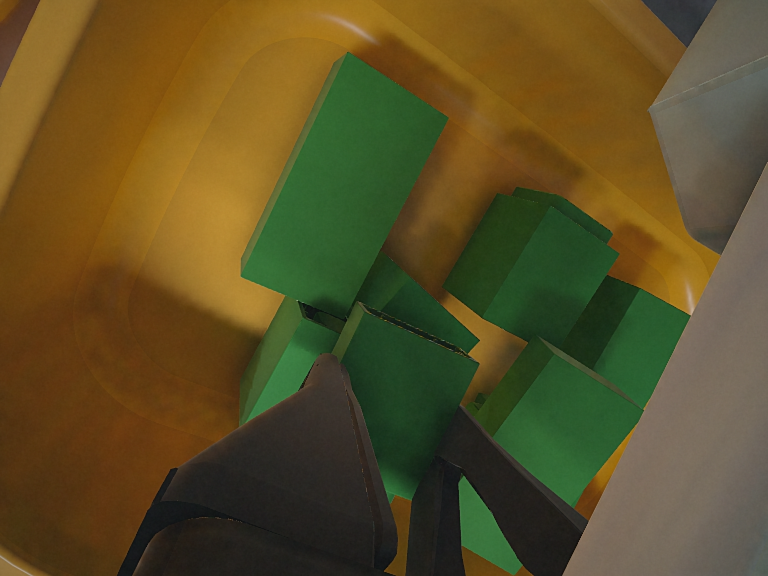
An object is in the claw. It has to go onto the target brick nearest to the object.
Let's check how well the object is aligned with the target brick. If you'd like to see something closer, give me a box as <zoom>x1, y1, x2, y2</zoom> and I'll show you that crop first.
<zoom>150, 116, 610, 576</zoom>
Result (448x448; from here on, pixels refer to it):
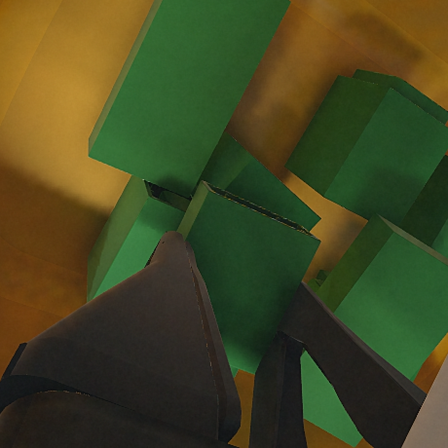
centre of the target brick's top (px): (166, 272)
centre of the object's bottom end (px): (222, 264)
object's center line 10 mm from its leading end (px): (229, 277)
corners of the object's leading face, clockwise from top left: (201, 179), (300, 225), (242, 344), (140, 305)
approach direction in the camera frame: [-0.27, -0.30, 0.91]
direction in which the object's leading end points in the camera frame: [-0.18, -0.14, 0.97]
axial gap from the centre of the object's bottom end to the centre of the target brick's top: 9 mm
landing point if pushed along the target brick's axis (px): (214, 249)
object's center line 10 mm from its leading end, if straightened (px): (232, 283)
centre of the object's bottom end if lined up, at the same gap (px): (172, 289)
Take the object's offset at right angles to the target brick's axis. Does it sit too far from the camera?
No.
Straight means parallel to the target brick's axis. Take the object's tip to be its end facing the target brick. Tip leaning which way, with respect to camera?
Away from the camera.
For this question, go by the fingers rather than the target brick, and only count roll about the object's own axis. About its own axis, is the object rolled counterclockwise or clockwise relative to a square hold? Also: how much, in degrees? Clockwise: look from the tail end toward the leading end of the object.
1° counterclockwise
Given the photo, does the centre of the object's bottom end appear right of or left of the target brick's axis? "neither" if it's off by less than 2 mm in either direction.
right
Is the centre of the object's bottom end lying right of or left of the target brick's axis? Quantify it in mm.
15 mm right
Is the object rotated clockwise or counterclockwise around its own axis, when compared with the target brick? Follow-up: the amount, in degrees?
2° counterclockwise
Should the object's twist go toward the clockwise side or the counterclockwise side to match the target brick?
clockwise
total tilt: 11°
